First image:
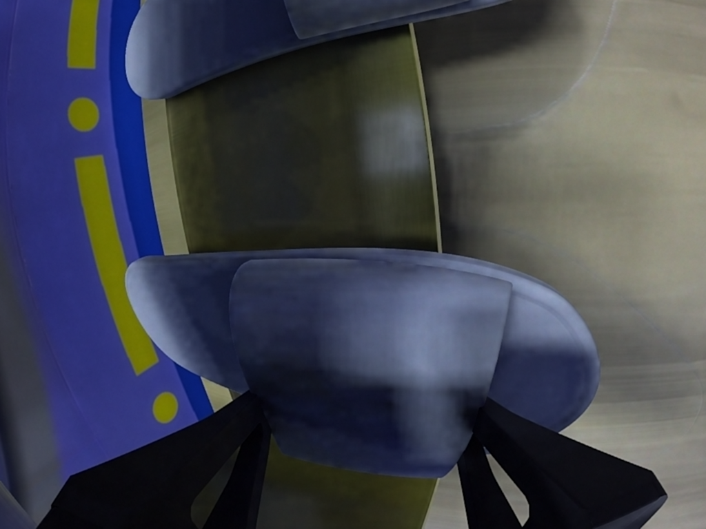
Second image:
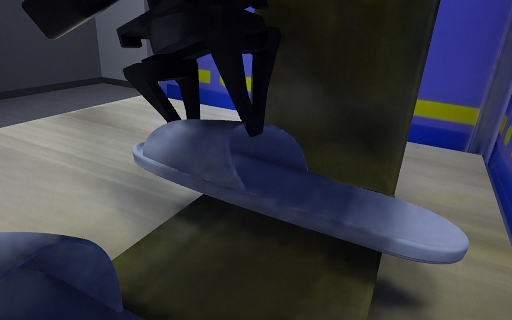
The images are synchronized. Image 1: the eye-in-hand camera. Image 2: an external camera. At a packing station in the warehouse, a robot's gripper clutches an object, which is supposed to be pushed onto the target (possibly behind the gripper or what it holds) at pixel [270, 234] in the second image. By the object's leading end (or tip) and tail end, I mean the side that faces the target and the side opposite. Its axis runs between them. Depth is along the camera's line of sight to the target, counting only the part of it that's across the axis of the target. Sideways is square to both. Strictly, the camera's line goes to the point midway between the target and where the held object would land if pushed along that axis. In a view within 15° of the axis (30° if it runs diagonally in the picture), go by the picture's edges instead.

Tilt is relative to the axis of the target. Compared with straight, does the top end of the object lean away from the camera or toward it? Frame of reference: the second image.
away
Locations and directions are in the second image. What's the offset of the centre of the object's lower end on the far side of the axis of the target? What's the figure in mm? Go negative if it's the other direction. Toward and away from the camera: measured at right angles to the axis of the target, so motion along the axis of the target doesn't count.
29
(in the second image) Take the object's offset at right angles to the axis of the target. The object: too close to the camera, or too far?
Too far
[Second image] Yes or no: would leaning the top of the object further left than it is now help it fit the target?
yes
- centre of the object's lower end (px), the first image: [294, 342]
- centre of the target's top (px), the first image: [289, 275]
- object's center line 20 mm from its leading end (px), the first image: [272, 370]
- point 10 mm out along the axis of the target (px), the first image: [278, 282]
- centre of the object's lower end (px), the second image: [275, 192]
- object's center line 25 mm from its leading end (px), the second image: [281, 162]
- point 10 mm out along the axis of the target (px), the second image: [271, 222]
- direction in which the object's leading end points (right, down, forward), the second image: [-0.16, 0.96, 0.23]
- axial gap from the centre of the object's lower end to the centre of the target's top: 19 mm
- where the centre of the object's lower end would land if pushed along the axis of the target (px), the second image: [273, 213]
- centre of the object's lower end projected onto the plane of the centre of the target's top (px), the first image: [313, 325]
